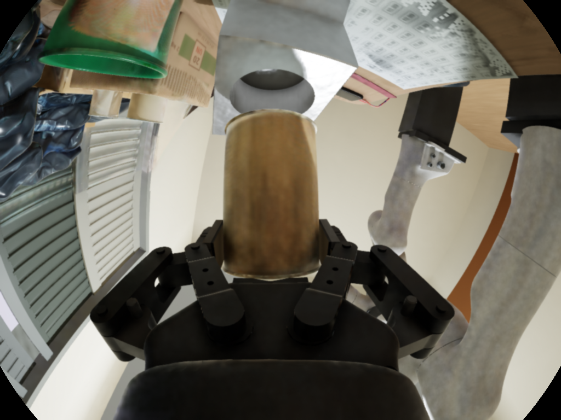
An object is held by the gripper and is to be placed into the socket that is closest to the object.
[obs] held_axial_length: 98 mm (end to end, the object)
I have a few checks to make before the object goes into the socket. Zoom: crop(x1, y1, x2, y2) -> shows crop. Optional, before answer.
crop(90, 0, 430, 340)
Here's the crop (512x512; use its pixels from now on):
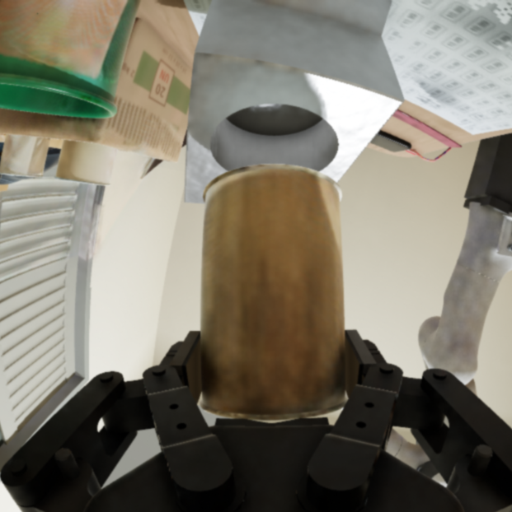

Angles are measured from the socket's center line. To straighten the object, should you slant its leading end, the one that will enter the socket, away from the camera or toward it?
away

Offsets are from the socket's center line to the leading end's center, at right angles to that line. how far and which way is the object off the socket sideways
0.8 mm left

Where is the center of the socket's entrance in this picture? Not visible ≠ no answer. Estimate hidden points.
[274, 148]

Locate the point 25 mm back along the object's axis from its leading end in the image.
[273, 244]

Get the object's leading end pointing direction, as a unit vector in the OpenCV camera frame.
[-0.02, -1.00, 0.06]

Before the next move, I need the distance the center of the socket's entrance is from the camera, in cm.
18.2 cm

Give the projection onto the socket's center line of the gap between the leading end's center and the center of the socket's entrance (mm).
30.3

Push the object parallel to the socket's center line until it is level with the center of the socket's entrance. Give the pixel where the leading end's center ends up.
[272, 148]
